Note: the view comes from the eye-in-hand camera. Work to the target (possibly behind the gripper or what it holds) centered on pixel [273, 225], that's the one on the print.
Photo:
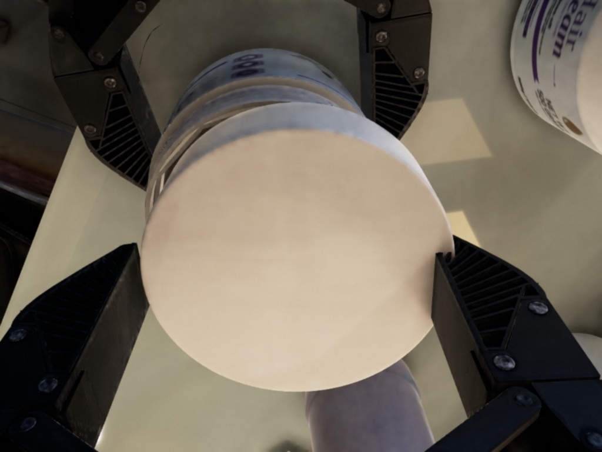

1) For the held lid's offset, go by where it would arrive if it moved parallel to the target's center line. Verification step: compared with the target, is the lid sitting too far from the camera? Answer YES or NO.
YES
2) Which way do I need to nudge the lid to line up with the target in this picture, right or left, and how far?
Left, 8.4 mm
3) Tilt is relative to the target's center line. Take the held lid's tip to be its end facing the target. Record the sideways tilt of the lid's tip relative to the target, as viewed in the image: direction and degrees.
Right, 4°
